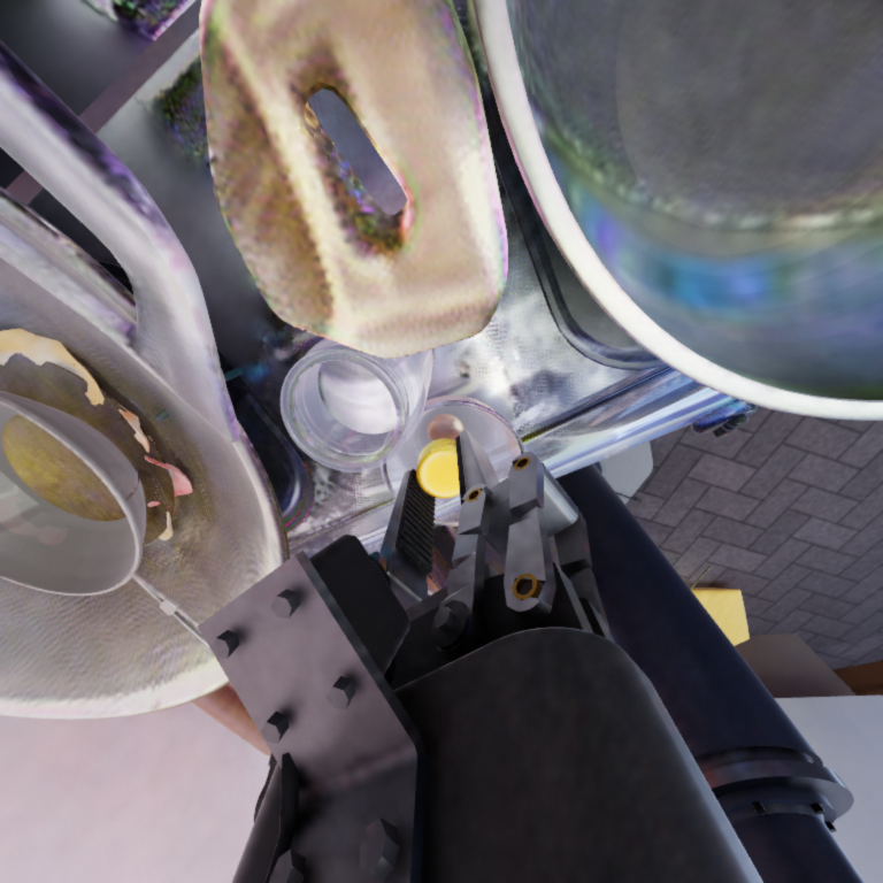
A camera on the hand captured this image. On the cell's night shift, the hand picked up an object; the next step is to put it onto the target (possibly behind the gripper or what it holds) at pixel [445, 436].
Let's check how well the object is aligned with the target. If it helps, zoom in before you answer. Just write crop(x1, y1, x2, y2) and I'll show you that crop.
crop(370, 380, 490, 500)
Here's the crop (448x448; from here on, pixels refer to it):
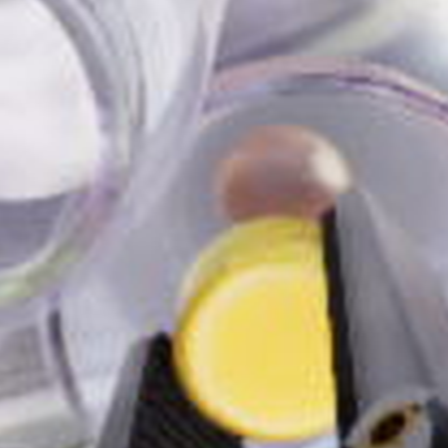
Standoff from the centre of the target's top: 29 mm
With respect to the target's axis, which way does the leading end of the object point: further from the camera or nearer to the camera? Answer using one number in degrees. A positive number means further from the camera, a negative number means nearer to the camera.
1.0
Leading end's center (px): (278, 307)
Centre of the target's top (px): (281, 207)
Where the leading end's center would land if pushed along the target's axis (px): (284, 226)
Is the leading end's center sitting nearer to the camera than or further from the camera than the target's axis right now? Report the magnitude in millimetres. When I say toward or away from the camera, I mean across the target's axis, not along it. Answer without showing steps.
Further, 4 mm
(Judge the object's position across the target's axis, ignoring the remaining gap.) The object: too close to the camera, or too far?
Too far
